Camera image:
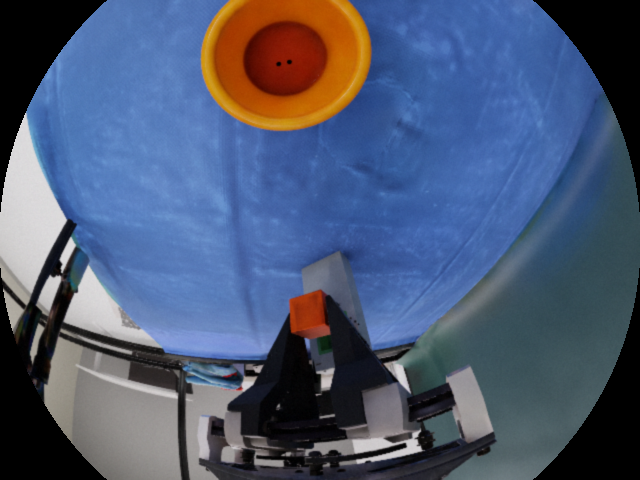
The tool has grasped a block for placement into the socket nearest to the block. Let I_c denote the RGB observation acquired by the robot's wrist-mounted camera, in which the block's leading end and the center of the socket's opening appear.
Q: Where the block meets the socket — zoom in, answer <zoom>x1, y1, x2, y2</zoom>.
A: <zoom>270, 290, 380, 400</zoom>
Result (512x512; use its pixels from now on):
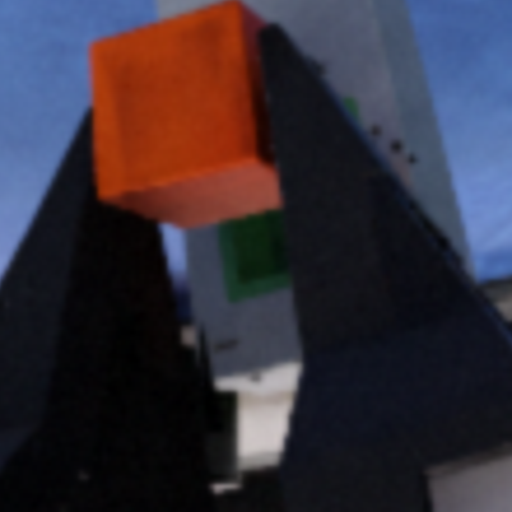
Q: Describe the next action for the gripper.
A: Tilt the block's tail end 5° farther from the camera, pivoting on its leading end. Twist it 3° counterclockwise, as seen from its tail end. Shift the block 5.3 mm down in the image and 3.3 mm farther from the camera. Then guide it straight in.
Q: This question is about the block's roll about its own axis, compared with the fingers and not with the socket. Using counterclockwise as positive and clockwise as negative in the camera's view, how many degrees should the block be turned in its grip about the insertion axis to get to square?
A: +5°
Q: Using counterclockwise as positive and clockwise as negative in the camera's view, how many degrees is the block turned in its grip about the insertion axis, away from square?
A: -5°
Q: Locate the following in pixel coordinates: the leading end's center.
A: (242, 141)
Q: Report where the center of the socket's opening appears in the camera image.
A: (291, 200)
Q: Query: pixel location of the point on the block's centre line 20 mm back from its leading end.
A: (182, 106)
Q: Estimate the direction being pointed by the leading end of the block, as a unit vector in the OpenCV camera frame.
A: [0.44, 0.54, 0.72]
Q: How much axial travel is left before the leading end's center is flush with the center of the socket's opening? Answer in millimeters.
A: 27.5 mm
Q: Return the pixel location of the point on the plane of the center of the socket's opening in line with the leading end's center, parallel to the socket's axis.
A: (319, 181)
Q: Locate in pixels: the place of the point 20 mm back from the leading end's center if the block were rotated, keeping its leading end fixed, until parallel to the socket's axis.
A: (172, 103)
